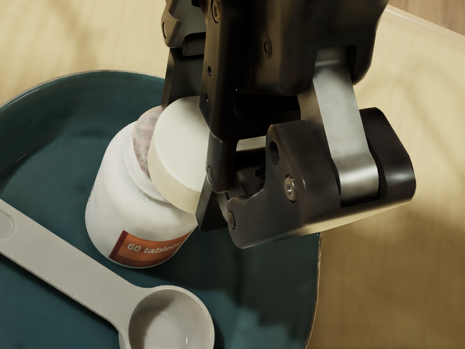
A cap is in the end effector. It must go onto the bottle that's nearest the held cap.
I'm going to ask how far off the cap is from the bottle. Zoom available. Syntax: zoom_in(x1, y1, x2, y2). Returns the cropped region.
zoom_in(90, 80, 300, 290)
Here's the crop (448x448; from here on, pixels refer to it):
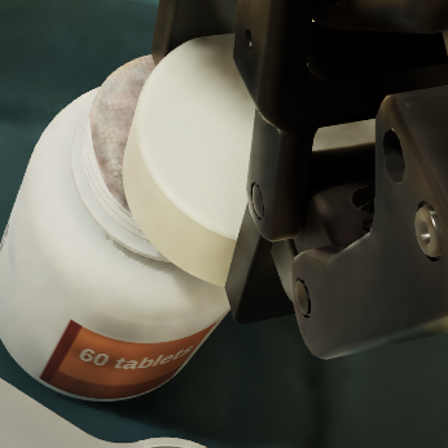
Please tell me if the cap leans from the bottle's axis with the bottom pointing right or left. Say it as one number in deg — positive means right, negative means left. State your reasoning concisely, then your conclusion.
Bottom at [246, 181]
10 mm back along its center line: [257, 151]
If it were straight, that would be at [262, 157]
The difference has a component of 4.8 px left
At about 5.64 px/mm, that's 4.8 / 5.64 = 0.9 mm
Its back end leans asin(0.9 / 10) = 5° that way, so its bottom points right
Answer: 5
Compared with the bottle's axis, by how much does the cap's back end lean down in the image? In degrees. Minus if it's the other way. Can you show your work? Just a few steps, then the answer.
Bottom at [246, 181]
10 mm back along its center line: [257, 151]
If it were straight, that would be at [262, 157]
The difference has a component of 5.3 px up in the image
At about 5.2 px/mm, that's 5.3 / 5.2 = 1.0 mm
Its back end leans asin(1.0 / 10) = 6° that way, so its bottom points down in the image
Answer: -6
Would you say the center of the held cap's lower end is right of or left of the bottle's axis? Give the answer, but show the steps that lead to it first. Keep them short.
Bottom at [246, 181], bottle at [191, 139]
Gap along the axis ≈ 3.9 mm
Pushed straight on, it lands at [240, 190]
Its miss has a component of 50.2 px right
Scale that way ≈ 5.42 px/mm
Offset = 50.2 / 5.42 = 9.3 mm
Answer: Right
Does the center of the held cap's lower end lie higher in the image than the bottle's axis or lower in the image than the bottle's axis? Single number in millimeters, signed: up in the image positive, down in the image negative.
-8.8
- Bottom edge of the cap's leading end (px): [246, 291]
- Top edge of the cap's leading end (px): [245, 79]
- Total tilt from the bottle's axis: 8 degrees
